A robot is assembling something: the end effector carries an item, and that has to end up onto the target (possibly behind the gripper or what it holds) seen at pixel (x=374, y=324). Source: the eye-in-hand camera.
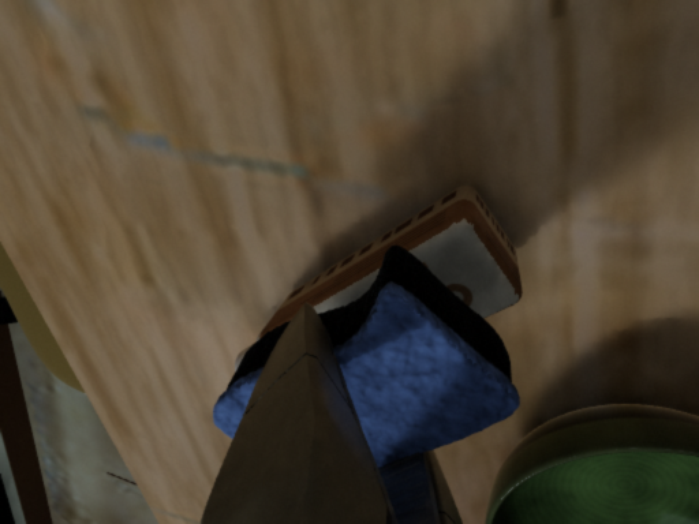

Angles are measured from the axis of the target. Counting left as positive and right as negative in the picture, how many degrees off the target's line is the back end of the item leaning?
-6°

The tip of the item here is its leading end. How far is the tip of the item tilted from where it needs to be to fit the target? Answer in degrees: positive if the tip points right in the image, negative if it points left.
-6°

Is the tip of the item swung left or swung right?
It's swung left.

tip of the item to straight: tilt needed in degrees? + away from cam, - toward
-2°

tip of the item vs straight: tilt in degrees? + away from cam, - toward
+2°

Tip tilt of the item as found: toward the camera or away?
As found, the tip is tilted 2° away from the camera.

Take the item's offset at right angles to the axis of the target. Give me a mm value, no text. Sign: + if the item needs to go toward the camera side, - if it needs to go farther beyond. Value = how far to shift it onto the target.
-10.0

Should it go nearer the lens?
No

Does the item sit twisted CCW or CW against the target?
It sits twisted 7° CCW.
